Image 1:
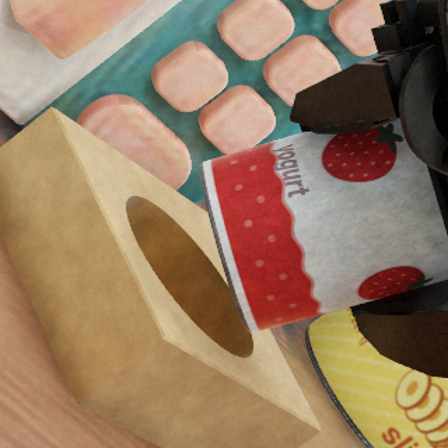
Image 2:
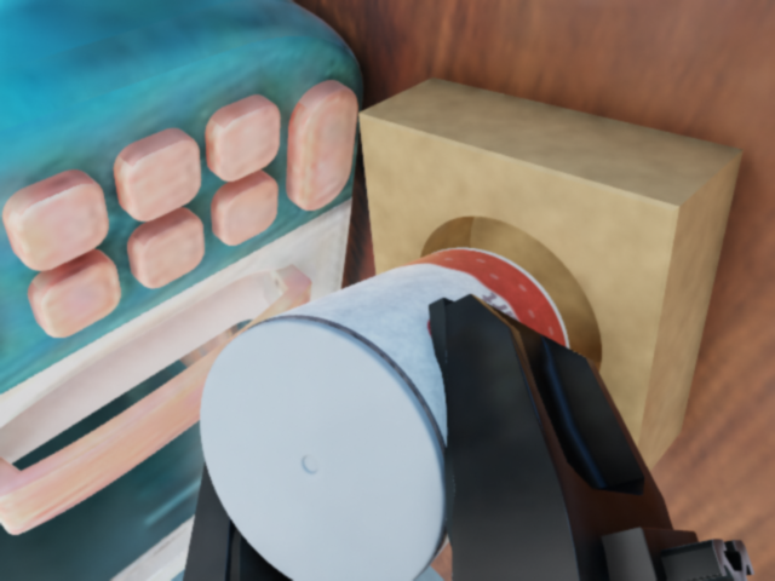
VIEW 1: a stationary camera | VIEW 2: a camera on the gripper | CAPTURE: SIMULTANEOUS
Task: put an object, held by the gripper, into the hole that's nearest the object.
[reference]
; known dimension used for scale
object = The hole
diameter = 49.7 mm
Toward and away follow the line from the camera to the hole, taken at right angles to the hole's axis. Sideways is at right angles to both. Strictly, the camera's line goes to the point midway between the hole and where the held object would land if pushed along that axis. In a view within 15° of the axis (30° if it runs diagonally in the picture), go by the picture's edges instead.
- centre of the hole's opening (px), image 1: (190, 276)
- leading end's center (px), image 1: (224, 248)
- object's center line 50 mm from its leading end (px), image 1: (419, 192)
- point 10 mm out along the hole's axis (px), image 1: (221, 252)
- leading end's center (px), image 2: (471, 346)
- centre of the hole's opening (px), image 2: (502, 316)
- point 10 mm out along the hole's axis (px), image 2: (474, 339)
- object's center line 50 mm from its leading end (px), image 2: (345, 438)
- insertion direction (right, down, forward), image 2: [0.68, -0.47, 0.56]
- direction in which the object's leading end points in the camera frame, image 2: [0.50, -0.23, 0.83]
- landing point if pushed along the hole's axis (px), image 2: (502, 320)
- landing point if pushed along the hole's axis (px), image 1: (188, 275)
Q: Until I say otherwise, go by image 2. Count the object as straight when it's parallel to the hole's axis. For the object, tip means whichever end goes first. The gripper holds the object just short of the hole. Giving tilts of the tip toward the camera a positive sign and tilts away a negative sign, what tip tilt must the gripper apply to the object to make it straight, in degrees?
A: +23°
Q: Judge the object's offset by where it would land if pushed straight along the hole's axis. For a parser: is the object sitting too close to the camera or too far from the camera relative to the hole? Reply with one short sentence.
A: It is too far from the camera.
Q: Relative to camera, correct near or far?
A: Near
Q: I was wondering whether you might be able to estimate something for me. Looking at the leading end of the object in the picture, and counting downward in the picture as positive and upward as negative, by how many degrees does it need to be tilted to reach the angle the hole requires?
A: -2°
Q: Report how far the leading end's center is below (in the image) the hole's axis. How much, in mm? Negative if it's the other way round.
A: 0.7
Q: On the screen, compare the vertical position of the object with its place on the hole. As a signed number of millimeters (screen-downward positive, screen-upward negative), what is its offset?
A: +0.7 mm
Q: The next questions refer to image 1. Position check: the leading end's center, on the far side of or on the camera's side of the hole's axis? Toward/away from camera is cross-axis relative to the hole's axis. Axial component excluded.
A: camera's side
